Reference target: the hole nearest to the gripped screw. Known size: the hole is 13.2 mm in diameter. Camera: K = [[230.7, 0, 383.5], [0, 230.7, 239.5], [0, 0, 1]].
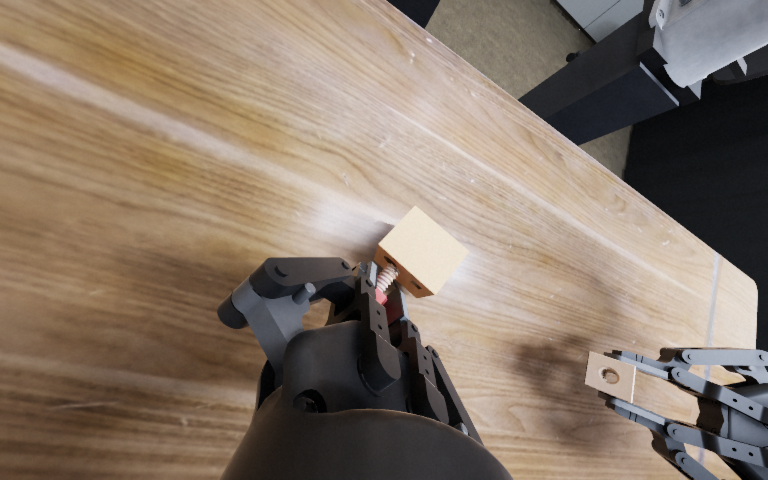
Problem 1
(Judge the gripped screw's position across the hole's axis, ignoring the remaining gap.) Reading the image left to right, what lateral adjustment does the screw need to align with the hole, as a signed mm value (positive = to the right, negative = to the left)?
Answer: -6 mm
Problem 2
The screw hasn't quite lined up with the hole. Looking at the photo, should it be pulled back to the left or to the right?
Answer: It should be pulled back to the left.
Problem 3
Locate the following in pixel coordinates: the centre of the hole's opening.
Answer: (390, 261)
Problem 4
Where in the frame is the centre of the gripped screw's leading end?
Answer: (394, 267)
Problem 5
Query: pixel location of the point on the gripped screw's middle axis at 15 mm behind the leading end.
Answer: (382, 282)
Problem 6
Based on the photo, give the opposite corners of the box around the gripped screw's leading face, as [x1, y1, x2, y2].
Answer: [388, 262, 400, 273]
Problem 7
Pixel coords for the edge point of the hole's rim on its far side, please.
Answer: (389, 263)
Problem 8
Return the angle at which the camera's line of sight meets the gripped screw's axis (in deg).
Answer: 78
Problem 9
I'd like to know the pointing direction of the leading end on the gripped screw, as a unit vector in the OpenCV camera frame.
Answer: [0.66, -0.70, 0.27]
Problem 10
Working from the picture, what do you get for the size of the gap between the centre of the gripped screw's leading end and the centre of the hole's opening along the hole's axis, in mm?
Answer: 1
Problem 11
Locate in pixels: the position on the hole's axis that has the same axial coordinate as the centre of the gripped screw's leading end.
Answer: (389, 262)
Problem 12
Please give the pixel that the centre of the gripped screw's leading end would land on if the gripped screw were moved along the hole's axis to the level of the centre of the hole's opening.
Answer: (395, 266)
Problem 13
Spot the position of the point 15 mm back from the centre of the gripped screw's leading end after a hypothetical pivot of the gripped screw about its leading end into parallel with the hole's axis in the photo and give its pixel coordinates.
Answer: (382, 282)
